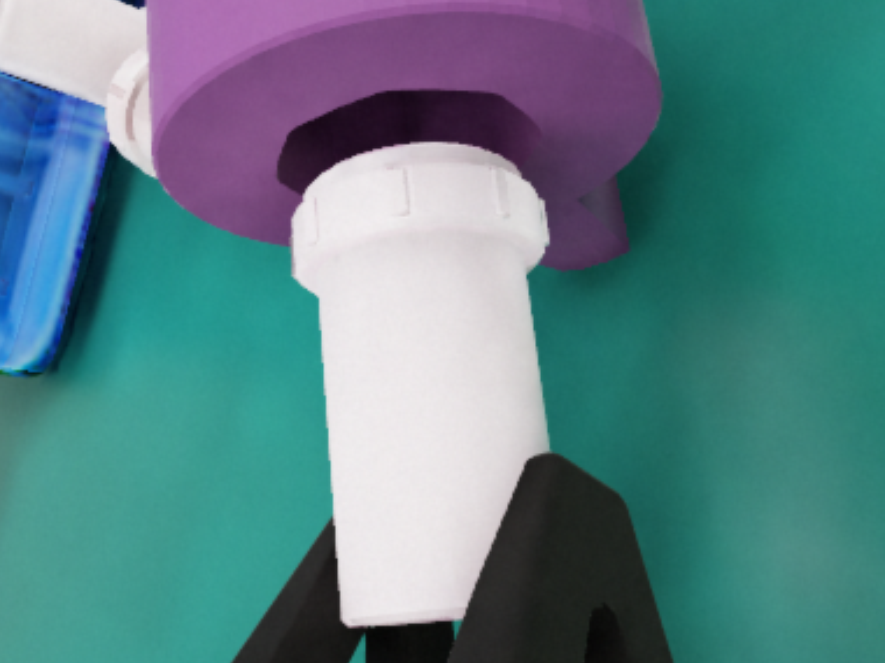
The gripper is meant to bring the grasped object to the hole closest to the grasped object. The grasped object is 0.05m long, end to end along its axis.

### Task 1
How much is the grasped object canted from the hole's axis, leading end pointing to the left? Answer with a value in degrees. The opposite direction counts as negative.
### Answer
-1
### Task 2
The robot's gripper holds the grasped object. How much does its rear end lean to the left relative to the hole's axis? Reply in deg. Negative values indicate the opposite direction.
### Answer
1
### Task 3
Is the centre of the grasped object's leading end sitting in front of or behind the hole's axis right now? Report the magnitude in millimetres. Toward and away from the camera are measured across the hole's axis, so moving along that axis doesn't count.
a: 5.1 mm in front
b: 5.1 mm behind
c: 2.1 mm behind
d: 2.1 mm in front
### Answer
b
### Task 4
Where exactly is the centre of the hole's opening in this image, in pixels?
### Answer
(407, 156)
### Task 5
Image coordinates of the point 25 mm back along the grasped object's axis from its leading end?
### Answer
(432, 388)
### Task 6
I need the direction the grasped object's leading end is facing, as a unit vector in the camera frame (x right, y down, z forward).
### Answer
[-0.08, -0.95, 0.31]
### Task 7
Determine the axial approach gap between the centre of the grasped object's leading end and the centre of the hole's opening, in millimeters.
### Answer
1.9
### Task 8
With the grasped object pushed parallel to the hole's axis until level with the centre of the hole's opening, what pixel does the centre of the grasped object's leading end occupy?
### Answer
(410, 175)
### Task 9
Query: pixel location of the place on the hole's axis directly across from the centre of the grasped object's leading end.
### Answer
(409, 171)
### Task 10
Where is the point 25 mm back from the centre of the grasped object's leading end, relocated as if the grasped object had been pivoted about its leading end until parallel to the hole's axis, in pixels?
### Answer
(436, 387)
